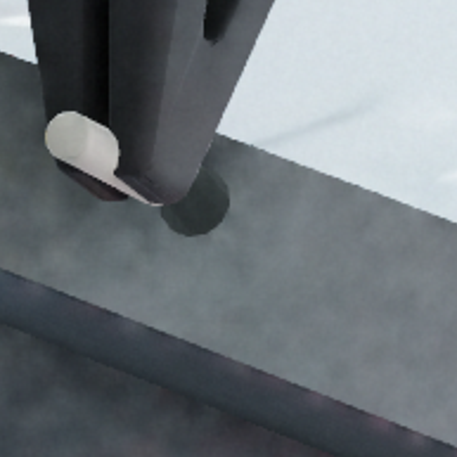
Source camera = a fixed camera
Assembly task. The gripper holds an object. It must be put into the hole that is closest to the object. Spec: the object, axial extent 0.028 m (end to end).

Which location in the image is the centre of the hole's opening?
(194, 201)
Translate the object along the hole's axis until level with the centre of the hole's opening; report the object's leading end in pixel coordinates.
(190, 216)
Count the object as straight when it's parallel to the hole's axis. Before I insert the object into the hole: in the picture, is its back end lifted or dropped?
Dropped
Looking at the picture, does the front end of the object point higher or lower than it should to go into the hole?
higher
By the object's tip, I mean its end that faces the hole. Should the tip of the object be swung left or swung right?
It should be swung left.
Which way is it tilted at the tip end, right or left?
right
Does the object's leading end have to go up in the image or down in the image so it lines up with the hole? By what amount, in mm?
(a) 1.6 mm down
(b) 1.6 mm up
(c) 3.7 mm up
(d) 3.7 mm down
b
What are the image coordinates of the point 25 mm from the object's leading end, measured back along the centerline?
(77, 140)
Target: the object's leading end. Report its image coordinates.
(159, 183)
